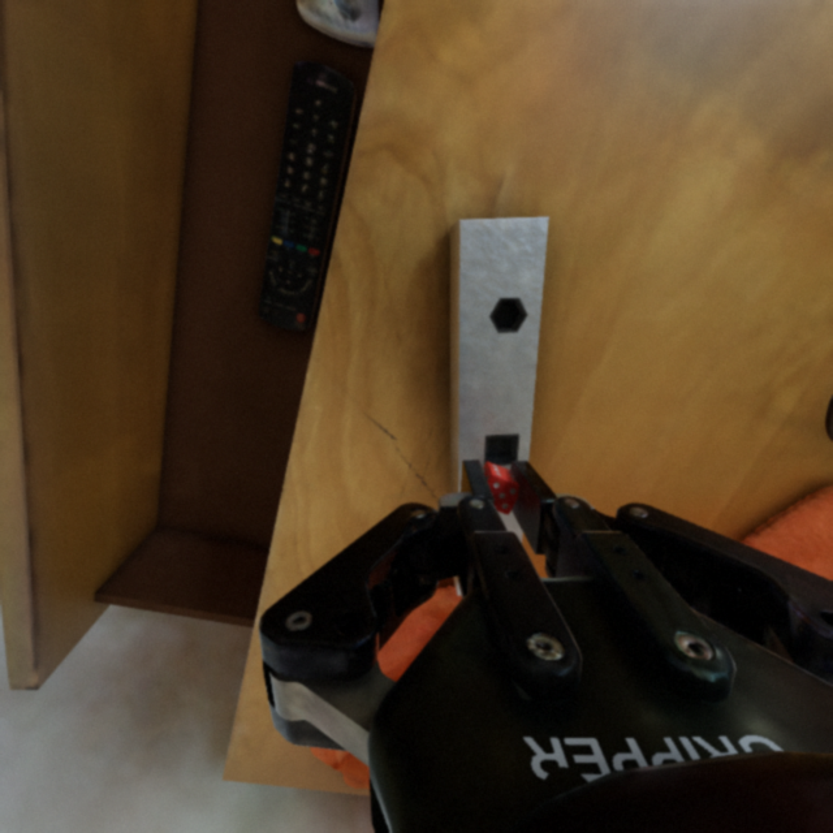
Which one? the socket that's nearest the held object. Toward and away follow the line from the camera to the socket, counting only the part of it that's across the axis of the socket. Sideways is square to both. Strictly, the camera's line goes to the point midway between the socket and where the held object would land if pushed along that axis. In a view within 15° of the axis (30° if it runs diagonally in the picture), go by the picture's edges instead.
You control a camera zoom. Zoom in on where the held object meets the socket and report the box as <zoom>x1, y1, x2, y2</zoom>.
<zoom>420, 400, 560, 540</zoom>
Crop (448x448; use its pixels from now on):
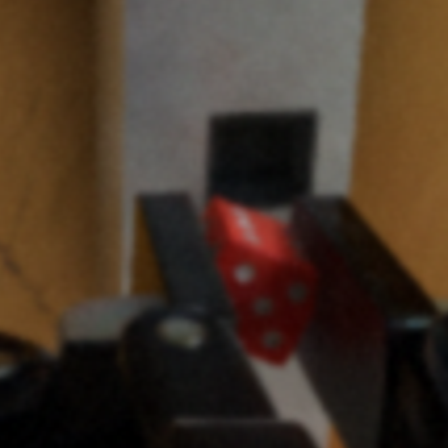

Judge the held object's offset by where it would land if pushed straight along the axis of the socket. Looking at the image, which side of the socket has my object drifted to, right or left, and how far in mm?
Left, 9.5 mm

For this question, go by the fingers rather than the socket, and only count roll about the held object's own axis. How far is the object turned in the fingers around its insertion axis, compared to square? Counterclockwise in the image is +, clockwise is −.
-22°

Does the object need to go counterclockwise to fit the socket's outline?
Yes

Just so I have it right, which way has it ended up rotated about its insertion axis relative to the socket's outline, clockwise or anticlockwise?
Clockwise

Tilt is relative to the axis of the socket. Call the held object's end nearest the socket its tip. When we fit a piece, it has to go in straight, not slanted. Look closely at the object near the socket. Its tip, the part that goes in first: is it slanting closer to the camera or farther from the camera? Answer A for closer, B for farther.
B

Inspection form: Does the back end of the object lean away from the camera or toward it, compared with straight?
The back end leans 5° toward the camera.
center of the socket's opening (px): (261, 161)
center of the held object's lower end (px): (237, 256)
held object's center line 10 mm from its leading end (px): (252, 290)
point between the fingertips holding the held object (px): (236, 263)
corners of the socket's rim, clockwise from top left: (213, 118), (314, 113), (308, 203), (209, 208)
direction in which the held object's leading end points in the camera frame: [0.00, -0.29, 0.96]
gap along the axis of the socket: 20.2 mm
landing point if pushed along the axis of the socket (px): (204, 188)
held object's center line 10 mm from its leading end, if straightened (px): (256, 295)
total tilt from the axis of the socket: 5°
